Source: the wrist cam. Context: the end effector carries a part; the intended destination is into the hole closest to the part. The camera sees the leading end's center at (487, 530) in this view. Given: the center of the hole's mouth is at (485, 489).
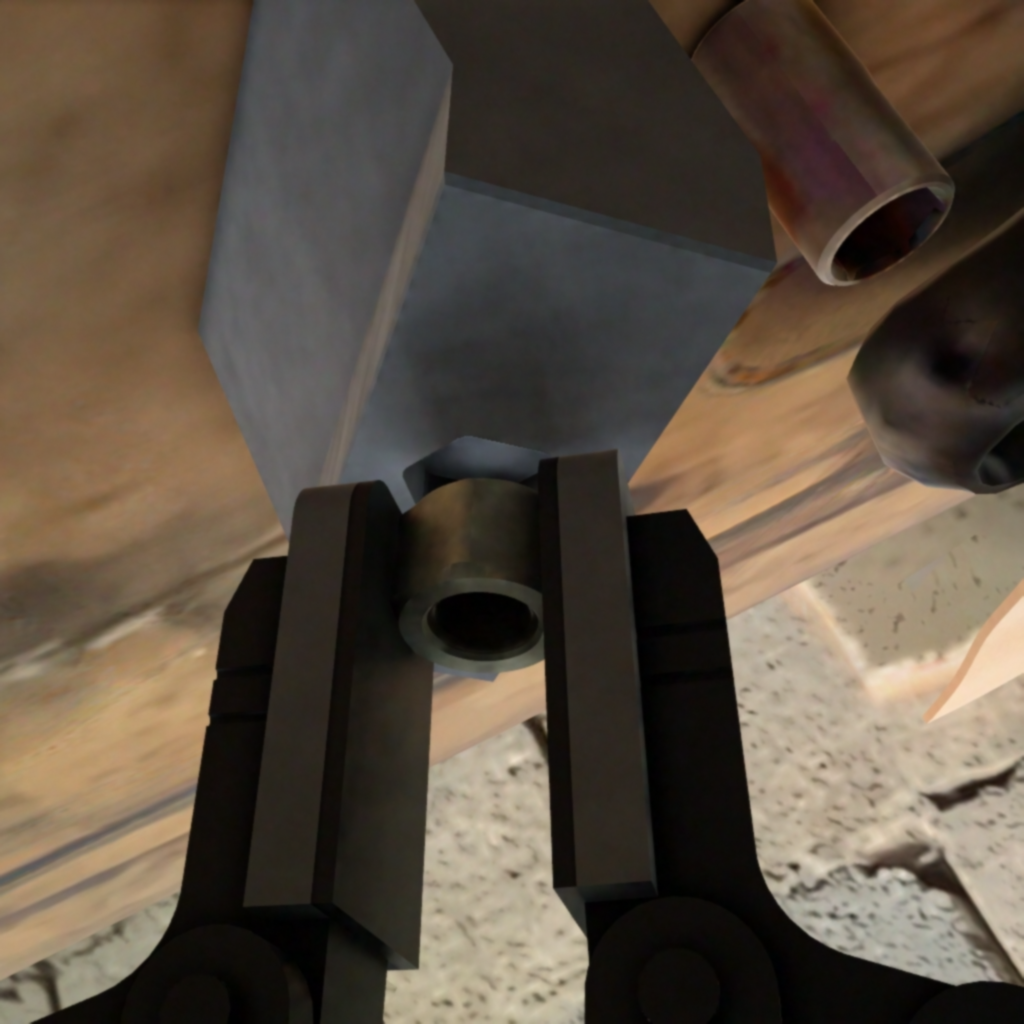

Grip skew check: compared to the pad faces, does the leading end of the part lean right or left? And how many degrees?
right, 0.3°
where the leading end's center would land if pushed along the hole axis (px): (491, 438)
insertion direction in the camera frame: [0.02, -0.81, 0.58]

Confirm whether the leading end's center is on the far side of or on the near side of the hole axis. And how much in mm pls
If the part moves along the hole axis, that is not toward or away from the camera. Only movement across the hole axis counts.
near side, 8 mm

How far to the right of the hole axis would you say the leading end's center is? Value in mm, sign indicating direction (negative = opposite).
0

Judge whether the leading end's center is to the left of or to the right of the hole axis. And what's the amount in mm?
0 mm
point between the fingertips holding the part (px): (480, 587)
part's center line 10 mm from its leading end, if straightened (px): (483, 623)
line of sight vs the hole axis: 53.4°

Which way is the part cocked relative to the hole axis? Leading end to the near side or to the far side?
far side

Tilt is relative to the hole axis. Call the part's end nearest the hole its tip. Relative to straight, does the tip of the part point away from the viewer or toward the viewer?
away

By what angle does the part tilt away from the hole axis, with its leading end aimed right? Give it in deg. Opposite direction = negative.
0.6
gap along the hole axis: 11 mm
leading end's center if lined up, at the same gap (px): (481, 578)
